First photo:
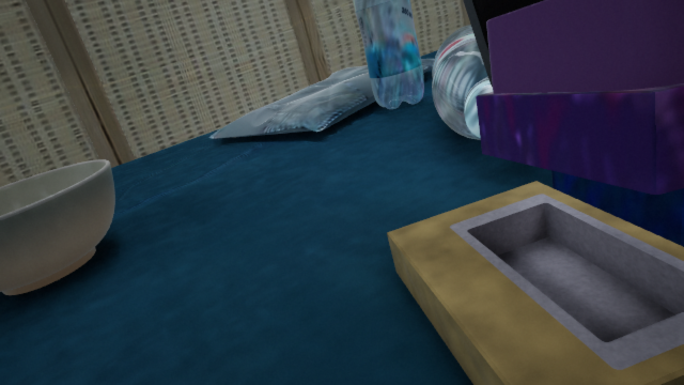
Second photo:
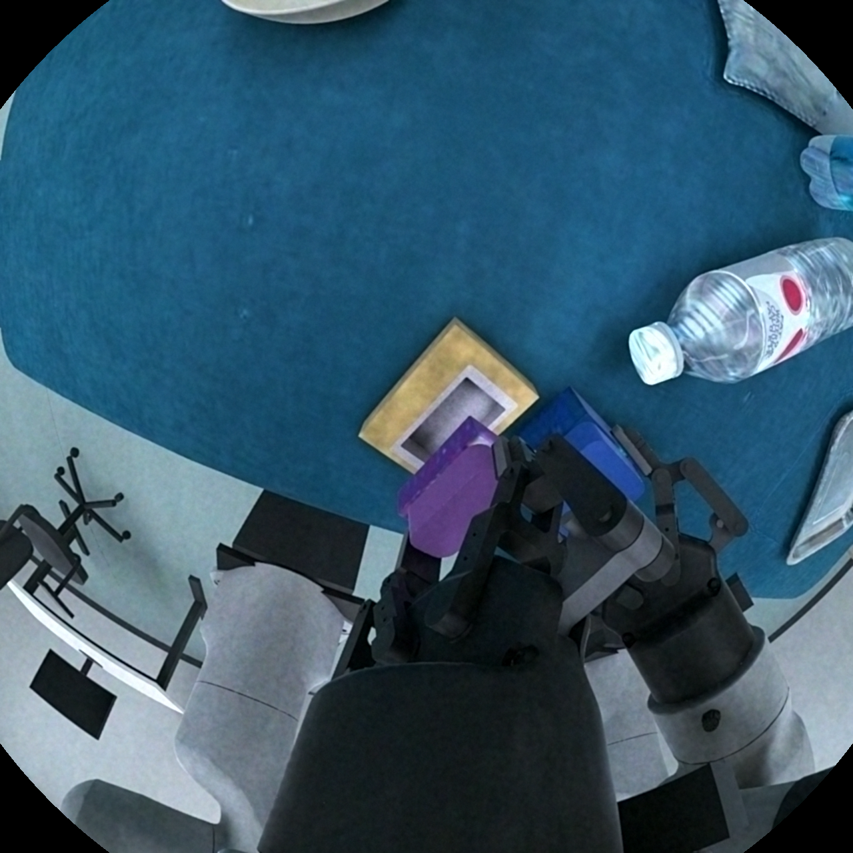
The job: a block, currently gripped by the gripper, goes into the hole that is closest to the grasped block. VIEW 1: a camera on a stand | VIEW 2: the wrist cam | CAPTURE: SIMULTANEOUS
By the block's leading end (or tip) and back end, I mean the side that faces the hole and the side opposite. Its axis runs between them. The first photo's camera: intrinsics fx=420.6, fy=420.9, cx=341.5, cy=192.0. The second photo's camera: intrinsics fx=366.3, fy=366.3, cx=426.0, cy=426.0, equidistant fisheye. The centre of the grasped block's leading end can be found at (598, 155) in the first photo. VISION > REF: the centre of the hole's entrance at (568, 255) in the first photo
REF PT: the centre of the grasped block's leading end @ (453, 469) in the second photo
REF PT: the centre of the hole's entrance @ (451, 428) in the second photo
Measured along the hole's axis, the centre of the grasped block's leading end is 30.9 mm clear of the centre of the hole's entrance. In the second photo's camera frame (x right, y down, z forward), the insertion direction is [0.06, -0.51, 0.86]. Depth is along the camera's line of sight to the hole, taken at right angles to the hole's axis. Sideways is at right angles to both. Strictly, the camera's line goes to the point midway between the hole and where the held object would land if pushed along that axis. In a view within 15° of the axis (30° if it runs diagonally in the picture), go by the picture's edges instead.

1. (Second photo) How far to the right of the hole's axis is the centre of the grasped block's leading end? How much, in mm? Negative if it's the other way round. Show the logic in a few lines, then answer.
Leading end at (453, 469), hole at (451, 428)
Gap along the axis ≈ 30.9 mm
Pushed straight in, it lands at (453, 439)
Its miss has a component of 1.6 px to the right
Scale that way ≈ 1.62 px/mm
Offset = 1.6 / 1.62 = 1.0 mm
Answer: 1.0
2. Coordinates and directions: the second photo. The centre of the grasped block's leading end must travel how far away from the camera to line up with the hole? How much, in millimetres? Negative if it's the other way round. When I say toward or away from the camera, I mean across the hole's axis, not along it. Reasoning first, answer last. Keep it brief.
The second photo: leading end at (453, 469), hole at (451, 428)
The first photo: leading end at (598, 155), hole at (568, 255)
Let g be the gap along the axis, d the offset away from the second photo's camera, and s the offset to the right in the second photo
s ≈ 1.0 mm
In the second photo it looks 23.0 mm out along the axis: 0.51 g + 0.86 d = 23.0
In the first photo it looks 25.4 mm out along the axis: 0.83 g - 0.12 d + 0.54 s = 25.4
Solving: g = 31.1 mm, d = 8.3 mm
Answer: -8.3
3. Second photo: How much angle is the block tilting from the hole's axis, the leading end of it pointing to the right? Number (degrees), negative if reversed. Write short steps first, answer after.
Leading end at (453, 469)
30 mm back along its center line: (461, 505)
If it were straight, that would be at (452, 506)
The difference has a component of 8.7 px to the right
At about 2.05 px/mm, that's 8.7 / 2.05 = 4.2 mm
Its back end leans asin(4.2 / 30) = 8° that way, so its leading end points to the left
Answer: -8
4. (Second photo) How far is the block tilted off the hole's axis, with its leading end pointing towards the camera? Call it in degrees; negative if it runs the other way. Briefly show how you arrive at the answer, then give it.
Leading end at (453, 469)
30 mm back along its center line: (461, 505)
If it were straight, that would be at (452, 506)
The difference has a component of 1.0 px nearer to the camera
At about 1.49 px/mm, that's 1.0 / 1.49 = 0.7 mm
Its back end leans asin(0.7 / 30) = 1° that way, so its leading end points further from the camera
Answer: -1
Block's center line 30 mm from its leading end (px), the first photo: (593, 33)
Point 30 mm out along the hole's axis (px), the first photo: (561, 160)
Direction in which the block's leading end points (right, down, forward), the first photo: [0.19, 0.95, 0.25]
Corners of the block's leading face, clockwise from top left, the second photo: (469, 414), (511, 445), (438, 515), (397, 492)
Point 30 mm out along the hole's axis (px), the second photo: (451, 456)
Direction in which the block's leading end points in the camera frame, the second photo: [-0.08, -0.48, 0.87]
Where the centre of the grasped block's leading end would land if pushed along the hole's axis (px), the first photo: (601, 256)
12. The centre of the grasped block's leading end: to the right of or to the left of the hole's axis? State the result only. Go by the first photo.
Right
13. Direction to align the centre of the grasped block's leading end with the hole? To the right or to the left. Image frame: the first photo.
Left
